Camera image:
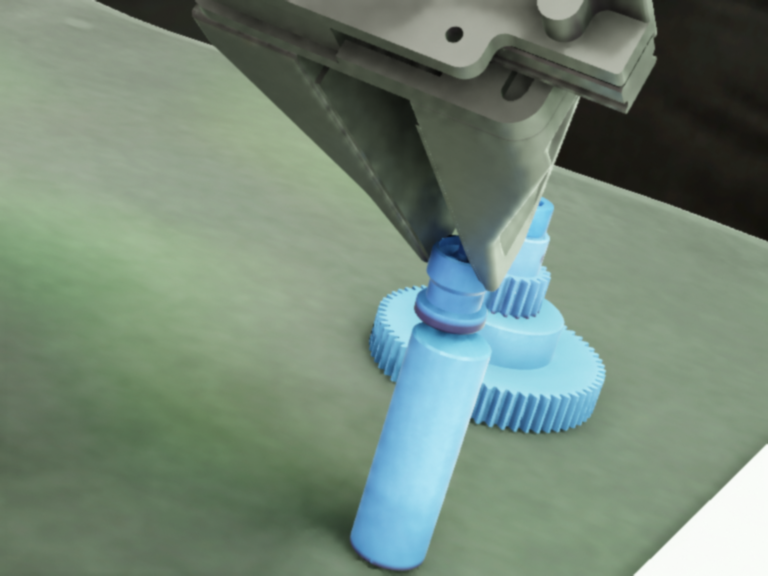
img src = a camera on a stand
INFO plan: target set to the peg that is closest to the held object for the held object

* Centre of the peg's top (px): (452, 338)
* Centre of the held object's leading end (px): (448, 317)
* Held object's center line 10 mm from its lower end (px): (460, 272)
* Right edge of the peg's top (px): (492, 351)
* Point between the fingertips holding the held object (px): (471, 248)
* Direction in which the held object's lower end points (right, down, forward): [-0.21, 0.88, 0.43]
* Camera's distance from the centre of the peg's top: 29.3 cm
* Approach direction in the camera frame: [-0.26, 0.89, 0.38]
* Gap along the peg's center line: 1.5 mm
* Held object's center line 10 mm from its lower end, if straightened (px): (463, 271)
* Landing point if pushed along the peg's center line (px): (446, 324)
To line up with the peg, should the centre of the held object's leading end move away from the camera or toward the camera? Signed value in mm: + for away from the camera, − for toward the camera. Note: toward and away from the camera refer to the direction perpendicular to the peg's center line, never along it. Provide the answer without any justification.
-5.9
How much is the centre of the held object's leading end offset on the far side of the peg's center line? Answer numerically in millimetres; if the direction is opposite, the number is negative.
5.9
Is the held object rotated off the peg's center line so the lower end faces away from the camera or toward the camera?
Away
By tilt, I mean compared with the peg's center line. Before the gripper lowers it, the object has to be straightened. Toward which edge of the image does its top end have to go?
Right
